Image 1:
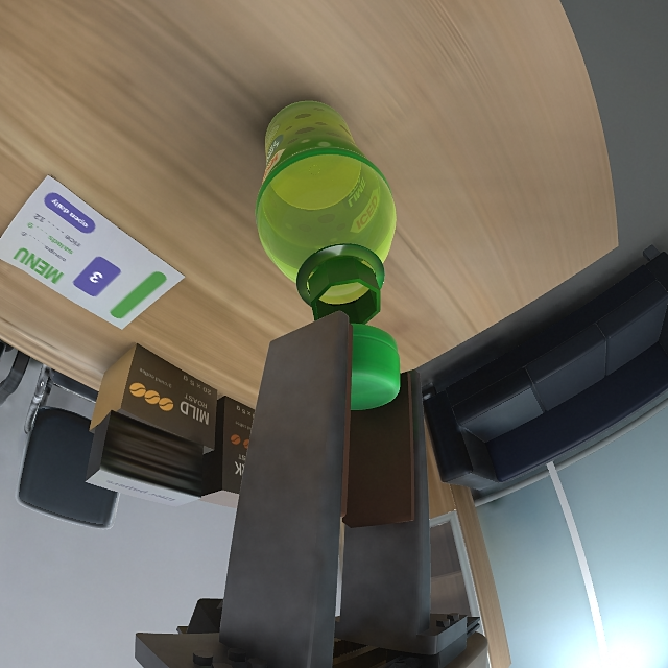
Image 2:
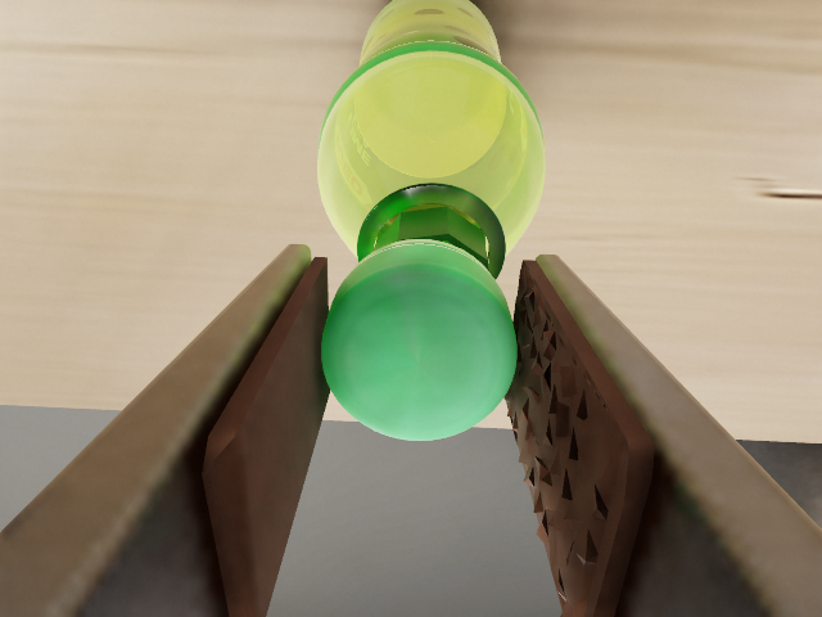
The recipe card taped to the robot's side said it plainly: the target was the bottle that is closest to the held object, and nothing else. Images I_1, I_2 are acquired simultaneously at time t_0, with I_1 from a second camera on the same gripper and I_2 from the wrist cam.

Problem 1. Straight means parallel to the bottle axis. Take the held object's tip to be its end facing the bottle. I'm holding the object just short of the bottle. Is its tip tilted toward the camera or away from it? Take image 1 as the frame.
Toward the camera.
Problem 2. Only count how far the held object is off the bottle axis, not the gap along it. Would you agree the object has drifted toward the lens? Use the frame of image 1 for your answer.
No
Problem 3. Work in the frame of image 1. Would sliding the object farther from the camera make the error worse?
Yes
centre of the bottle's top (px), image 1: [346, 306]
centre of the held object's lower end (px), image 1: [350, 349]
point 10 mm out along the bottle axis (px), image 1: [351, 328]
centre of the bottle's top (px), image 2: [431, 287]
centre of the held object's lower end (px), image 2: [419, 320]
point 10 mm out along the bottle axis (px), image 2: [431, 318]
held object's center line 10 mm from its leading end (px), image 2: [419, 347]
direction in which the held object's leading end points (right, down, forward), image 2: [0.03, -0.39, 0.92]
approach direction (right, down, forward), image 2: [0.03, -0.59, 0.81]
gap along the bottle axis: 15 mm
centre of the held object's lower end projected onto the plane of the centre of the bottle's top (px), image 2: [420, 273]
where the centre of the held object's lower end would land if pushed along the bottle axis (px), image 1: [343, 315]
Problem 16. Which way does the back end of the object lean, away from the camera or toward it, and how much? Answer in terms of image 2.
Toward the camera, 13 degrees.
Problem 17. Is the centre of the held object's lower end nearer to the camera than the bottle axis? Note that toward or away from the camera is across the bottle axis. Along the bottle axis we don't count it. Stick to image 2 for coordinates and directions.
yes
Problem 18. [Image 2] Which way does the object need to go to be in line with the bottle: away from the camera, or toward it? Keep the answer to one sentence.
It needs to go away from the camera.
